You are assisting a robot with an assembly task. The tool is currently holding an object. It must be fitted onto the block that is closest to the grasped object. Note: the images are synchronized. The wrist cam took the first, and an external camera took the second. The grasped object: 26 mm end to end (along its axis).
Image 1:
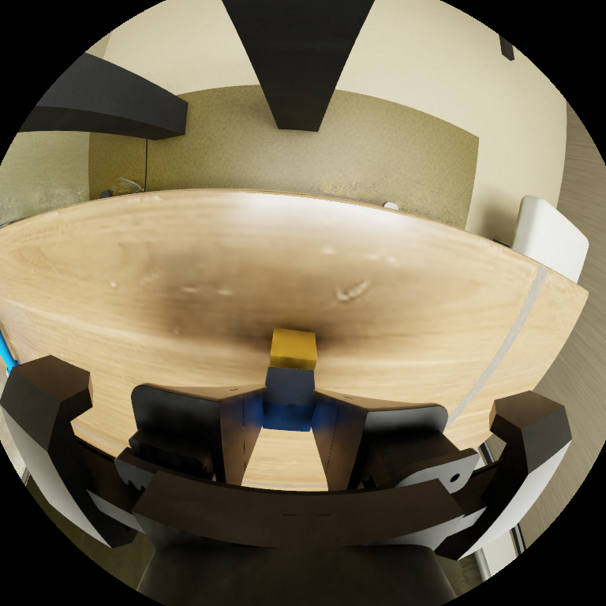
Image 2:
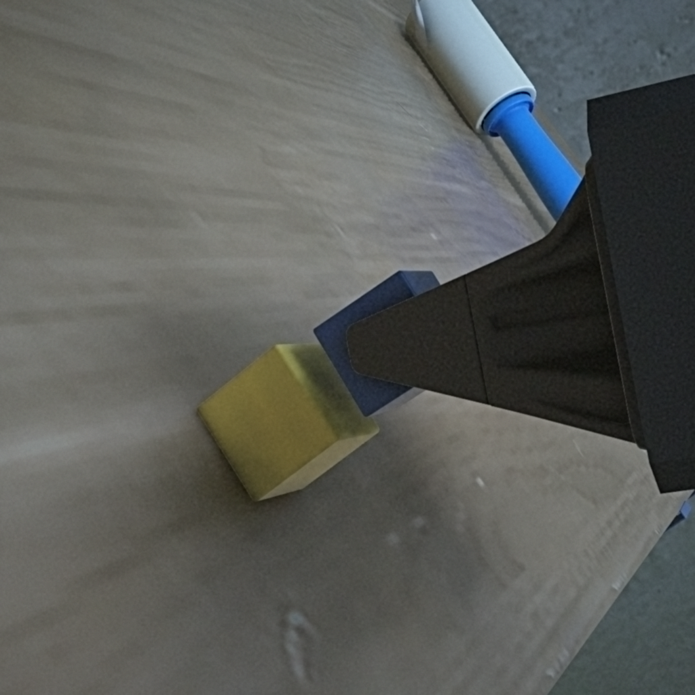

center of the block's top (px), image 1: (291, 373)
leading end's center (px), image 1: (289, 382)
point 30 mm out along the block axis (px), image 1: (289, 415)
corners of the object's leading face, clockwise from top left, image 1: (267, 365), (314, 369), (308, 397), (267, 394)
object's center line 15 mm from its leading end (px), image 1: (288, 402)
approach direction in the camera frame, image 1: [-0.02, -0.49, 0.87]
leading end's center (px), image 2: (355, 370)
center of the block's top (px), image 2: (330, 387)
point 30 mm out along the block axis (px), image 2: (425, 314)
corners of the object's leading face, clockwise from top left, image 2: (310, 330), (348, 325), (398, 408), (363, 419)
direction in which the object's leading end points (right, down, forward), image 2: [-0.79, 0.53, 0.32]
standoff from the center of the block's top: 7.6 mm
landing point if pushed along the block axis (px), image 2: (332, 388)
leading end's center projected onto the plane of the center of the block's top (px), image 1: (289, 373)
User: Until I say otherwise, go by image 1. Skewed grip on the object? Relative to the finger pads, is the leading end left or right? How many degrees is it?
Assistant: 0°
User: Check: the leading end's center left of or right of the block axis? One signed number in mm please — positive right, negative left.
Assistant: -0.8
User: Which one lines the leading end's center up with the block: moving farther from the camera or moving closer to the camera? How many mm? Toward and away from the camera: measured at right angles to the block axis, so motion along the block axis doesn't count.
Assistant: 0.3 mm farther
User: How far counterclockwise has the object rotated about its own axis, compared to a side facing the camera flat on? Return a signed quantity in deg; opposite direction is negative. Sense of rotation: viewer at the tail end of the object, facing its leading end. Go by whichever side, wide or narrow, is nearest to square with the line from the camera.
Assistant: -2
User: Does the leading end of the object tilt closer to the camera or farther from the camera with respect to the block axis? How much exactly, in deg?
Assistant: 4° farther
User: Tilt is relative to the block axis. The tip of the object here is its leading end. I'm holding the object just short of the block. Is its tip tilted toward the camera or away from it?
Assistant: Away from the camera.
